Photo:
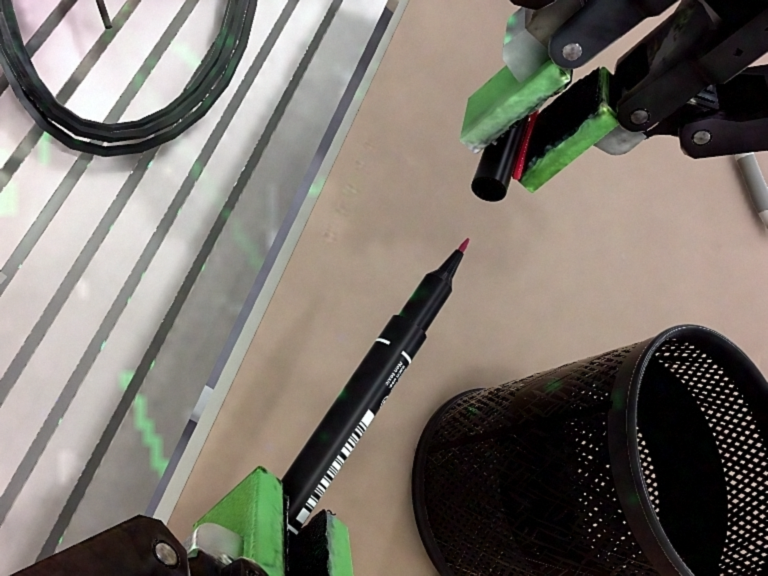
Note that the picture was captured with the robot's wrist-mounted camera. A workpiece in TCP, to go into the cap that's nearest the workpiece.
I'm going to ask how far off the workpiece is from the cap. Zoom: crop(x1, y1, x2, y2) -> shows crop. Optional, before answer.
crop(340, 120, 590, 370)
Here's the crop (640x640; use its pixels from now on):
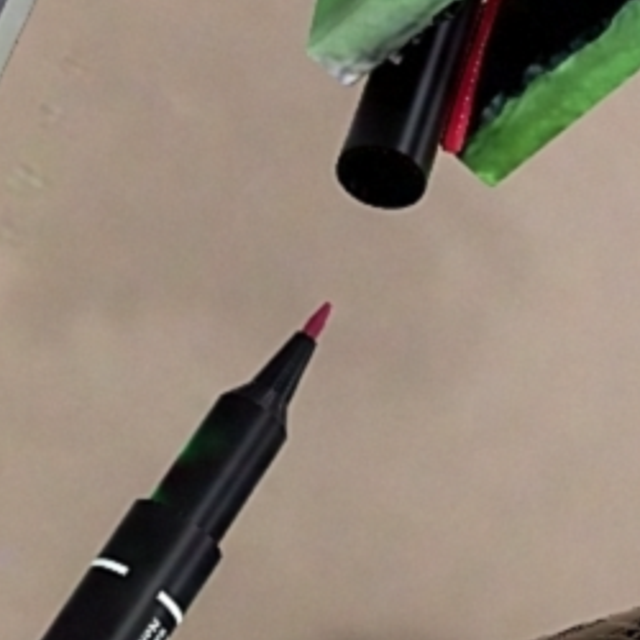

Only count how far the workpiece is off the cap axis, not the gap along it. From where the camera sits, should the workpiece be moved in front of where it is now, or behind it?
behind

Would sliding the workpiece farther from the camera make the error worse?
No

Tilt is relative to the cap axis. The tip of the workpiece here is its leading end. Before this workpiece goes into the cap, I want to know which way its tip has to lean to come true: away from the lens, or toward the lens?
Away from the lens

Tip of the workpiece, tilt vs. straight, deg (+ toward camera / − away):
12°

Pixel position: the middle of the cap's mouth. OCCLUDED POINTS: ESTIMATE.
[380, 177]

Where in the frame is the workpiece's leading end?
[329, 303]

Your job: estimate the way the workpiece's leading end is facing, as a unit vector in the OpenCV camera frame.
[0.54, -0.78, 0.32]

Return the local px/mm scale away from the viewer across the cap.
5.7

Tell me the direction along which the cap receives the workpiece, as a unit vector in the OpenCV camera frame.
[0.31, -0.79, 0.53]

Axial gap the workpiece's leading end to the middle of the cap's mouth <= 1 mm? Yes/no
No

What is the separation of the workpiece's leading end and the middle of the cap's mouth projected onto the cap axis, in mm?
24.0 mm

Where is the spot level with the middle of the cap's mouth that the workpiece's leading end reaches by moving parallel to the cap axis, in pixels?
[383, 143]

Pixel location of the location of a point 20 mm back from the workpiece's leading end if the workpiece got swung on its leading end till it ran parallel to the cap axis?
[280, 450]

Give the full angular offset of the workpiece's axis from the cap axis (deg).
18 deg
